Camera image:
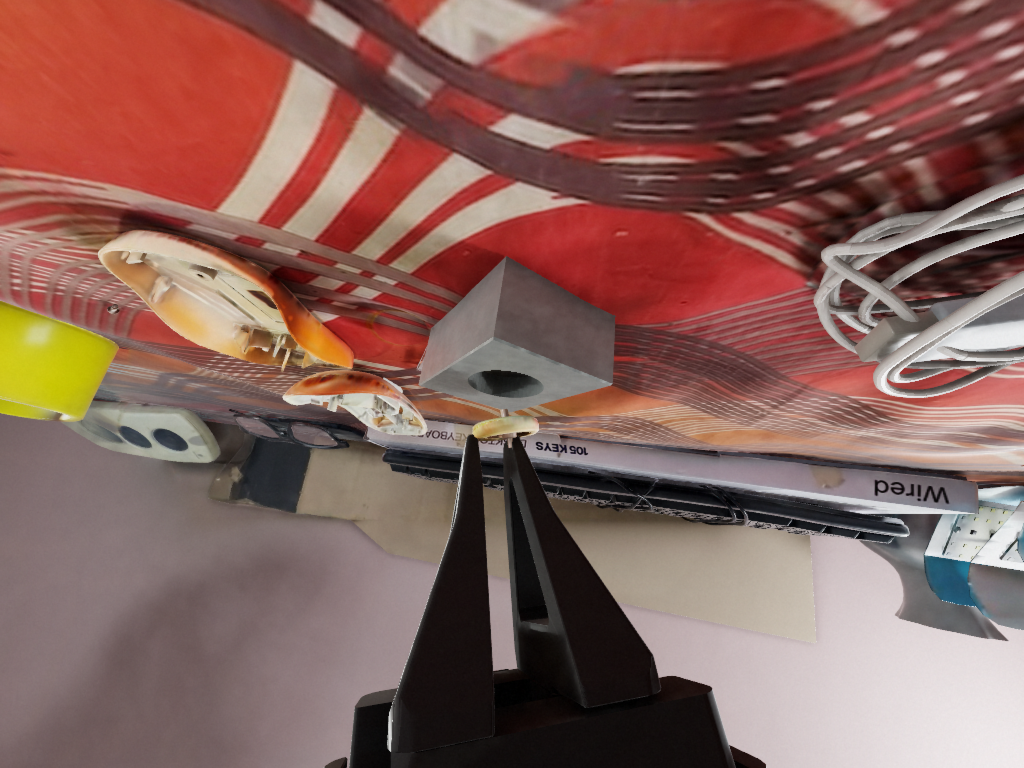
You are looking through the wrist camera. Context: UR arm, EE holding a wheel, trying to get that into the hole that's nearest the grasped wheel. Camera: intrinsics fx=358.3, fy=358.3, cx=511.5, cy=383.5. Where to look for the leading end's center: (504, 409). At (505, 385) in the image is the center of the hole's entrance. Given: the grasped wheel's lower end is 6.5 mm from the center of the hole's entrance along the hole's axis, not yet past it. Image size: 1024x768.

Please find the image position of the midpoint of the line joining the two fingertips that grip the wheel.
(490, 439)

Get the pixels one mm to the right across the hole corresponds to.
2.8

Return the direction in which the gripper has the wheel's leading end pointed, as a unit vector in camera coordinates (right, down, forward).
[-0.12, -0.96, 0.24]

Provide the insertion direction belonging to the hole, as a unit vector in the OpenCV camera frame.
[0.13, -0.94, 0.32]

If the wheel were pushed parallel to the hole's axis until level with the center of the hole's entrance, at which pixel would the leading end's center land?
(506, 392)

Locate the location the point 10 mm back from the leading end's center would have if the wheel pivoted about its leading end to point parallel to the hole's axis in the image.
(500, 436)

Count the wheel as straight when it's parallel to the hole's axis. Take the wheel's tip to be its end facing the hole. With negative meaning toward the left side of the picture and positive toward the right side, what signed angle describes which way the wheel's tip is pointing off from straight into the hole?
-15°

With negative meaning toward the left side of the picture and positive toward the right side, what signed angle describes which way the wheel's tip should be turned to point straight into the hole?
+15°

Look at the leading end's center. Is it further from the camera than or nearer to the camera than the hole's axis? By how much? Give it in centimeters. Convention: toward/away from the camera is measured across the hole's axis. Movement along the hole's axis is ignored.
0.86 cm further

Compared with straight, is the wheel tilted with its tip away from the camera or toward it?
It's tilted with its tip toward the camera.
